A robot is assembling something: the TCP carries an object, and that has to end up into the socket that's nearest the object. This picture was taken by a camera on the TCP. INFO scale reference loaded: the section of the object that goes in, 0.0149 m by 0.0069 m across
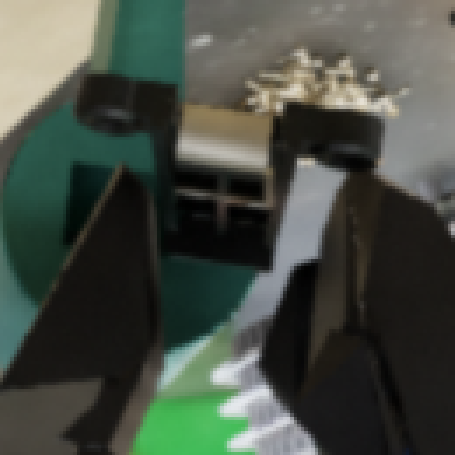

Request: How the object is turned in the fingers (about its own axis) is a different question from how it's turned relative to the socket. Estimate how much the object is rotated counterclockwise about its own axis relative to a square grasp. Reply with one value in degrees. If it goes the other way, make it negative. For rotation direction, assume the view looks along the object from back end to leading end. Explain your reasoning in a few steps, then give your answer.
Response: Across its leading end, its midline runs from (167, 230) to (274, 248)
Square in the fingers, that would run from (166, 238) to (275, 240)
So it's rolled about 8° clockwise
=> -8
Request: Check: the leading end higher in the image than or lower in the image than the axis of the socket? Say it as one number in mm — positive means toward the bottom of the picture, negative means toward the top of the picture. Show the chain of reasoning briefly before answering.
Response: Leading end at (220, 239), socket at (136, 211)
Gap along the axis ≈ 8.2 mm
Pushed straight in, it lands at (206, 258)
Its miss has a component of 41.7 px toward the bottom of the picture
Scale that way ≈ 6.85 px/mm
Offset = 41.7 / 6.85 = 6.1 mm
=> 6.1
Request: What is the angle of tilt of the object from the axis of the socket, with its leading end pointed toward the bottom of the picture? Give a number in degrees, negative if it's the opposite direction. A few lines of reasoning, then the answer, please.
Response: Leading end at (220, 239)
30 mm back along its center line: (223, 181)
If it were straight, that would be at (287, 153)
The difference has a component of 30.4 px toward the bottom of the picture
At about 8.4 px/mm, that's 30.4 / 8.4 = 3.6 mm
Its back end leans asin(3.6 / 30) = 7° that way, so its leading end points toward the top of the picture
=> -7
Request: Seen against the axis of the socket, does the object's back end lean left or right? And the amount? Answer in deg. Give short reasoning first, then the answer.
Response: Leading end at (220, 239)
30 mm back along its center line: (223, 181)
If it were straight, that would be at (287, 153)
The difference has a component of 63.0 px left
At about 8.51 px/mm, that's 63.0 / 8.51 = 7.4 mm
Its back end leans asin(7.4 / 30) = 14° that way, so its leading end points right
=> left, 14°
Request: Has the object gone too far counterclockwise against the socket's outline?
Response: No
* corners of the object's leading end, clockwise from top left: (171, 206), (277, 223), (271, 274), (163, 256)
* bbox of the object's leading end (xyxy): [163, 206, 277, 274]
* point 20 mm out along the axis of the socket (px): (166, 157)
